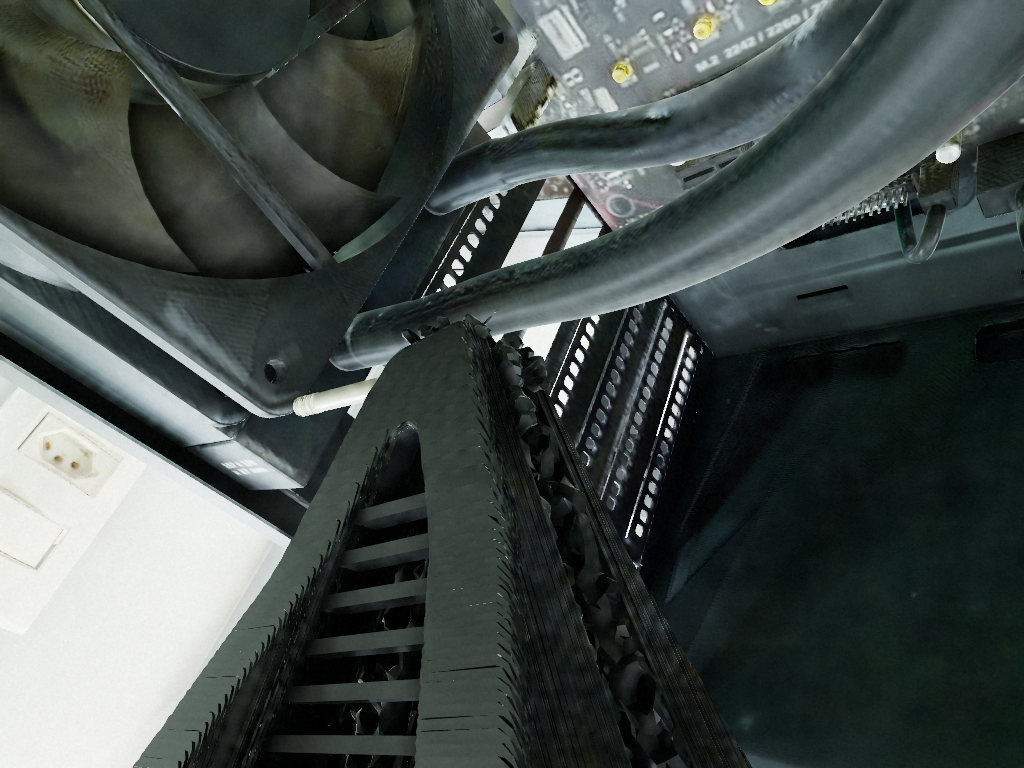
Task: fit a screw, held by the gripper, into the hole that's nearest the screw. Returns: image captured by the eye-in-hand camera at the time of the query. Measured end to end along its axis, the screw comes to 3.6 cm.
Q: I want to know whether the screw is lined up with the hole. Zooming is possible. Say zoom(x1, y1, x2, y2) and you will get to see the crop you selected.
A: zoom(210, 300, 390, 480)
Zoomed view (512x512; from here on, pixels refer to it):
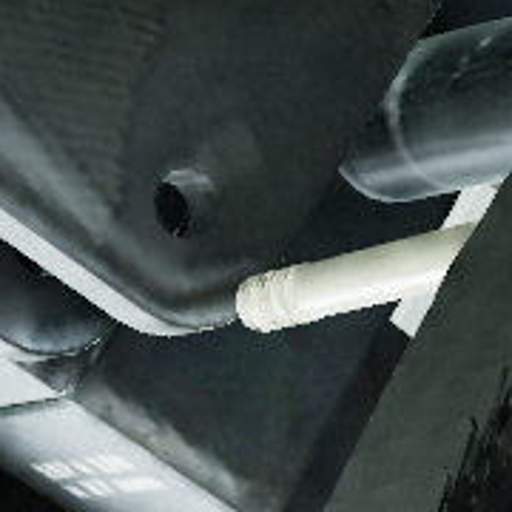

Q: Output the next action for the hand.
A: Move the screw 7.0 mm toward the top of the picture and 1.7 mm to the near side. Then slide it straight in.

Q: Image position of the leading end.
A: (257, 304)

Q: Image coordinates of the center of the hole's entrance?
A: (188, 204)

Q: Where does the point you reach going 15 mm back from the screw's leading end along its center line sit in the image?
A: (392, 271)

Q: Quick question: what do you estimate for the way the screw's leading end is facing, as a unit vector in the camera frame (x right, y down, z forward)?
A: [-0.71, 0.15, 0.69]

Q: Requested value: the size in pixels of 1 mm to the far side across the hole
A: 15.2

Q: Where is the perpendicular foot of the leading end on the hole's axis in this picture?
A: (199, 200)

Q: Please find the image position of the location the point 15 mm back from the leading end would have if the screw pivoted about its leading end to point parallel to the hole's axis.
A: (389, 274)

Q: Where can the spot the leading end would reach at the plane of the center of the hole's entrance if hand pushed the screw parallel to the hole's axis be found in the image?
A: (246, 307)
